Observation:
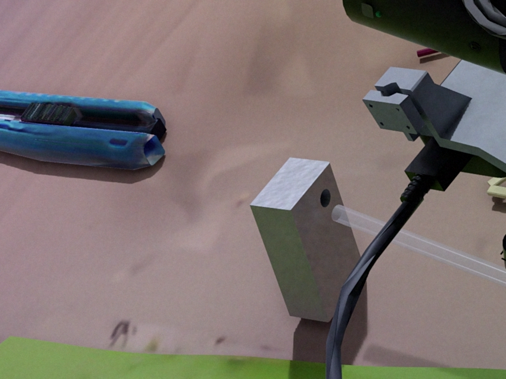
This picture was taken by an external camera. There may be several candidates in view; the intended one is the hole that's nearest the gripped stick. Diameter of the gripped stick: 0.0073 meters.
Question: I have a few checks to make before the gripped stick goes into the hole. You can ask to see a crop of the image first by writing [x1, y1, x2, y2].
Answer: [300, 180, 400, 280]
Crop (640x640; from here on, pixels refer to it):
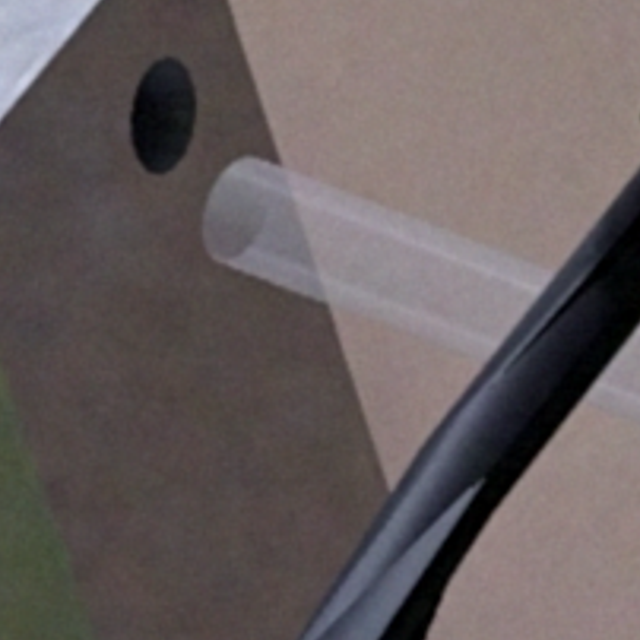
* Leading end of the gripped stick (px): (236, 209)
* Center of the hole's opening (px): (163, 115)
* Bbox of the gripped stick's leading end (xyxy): [202, 156, 270, 261]
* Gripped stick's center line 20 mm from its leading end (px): (471, 299)
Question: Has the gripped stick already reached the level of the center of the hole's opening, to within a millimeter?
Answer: No
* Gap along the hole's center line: 8 mm
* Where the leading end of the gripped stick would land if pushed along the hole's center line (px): (136, 196)
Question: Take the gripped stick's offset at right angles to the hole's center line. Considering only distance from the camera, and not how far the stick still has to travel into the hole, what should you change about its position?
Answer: Move it farther from the camera
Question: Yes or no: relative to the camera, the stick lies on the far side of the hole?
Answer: No
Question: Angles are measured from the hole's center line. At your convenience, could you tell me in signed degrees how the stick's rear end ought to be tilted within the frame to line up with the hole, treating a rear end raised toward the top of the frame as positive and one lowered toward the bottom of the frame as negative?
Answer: +11°
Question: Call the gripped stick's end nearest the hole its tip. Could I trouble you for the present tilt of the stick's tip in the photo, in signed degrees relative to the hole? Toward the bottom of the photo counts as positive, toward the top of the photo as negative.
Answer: -11°
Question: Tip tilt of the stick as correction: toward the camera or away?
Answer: As correction, the tip should be tilted 2° toward the camera.
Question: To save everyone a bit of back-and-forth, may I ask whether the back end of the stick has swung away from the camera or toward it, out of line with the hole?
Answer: Toward
